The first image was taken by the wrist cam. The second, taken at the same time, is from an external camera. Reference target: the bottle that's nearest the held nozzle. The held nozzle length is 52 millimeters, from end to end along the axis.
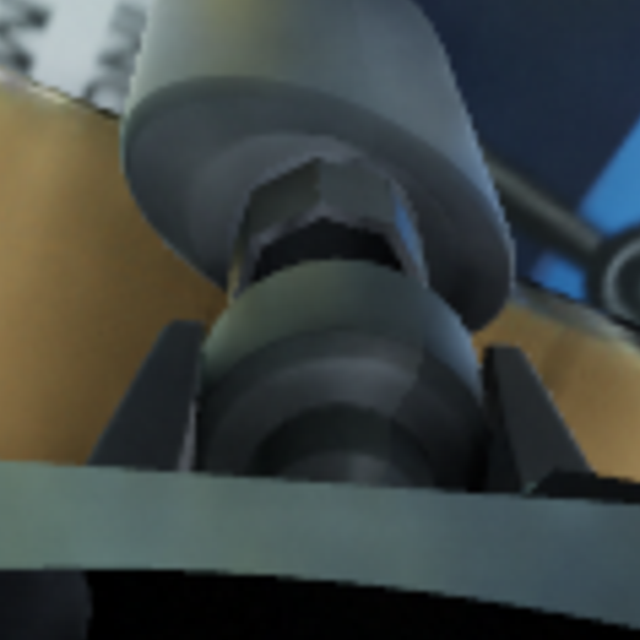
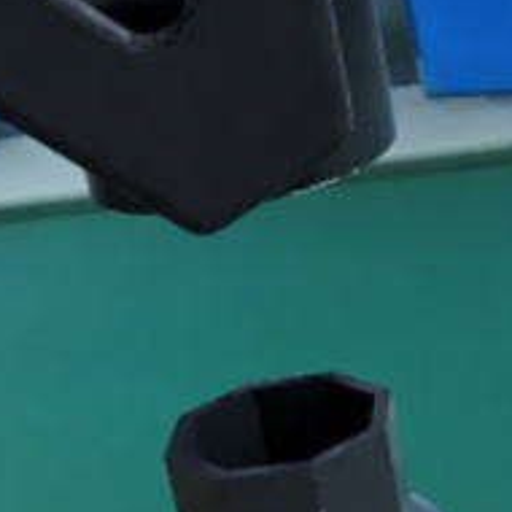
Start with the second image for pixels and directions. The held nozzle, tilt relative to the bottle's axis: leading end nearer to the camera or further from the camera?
Nearer

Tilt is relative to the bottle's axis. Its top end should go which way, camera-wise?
Toward the camera.
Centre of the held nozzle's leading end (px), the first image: [338, 388]
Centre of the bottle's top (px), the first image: [329, 298]
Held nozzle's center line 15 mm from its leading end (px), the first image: [340, 471]
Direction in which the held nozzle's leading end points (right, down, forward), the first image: [-0.01, -0.51, 0.86]
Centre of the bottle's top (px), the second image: [278, 422]
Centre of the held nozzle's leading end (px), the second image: [243, 165]
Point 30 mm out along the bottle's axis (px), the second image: [209, 95]
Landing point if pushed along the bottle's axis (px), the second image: [295, 418]
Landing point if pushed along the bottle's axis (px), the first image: [329, 284]
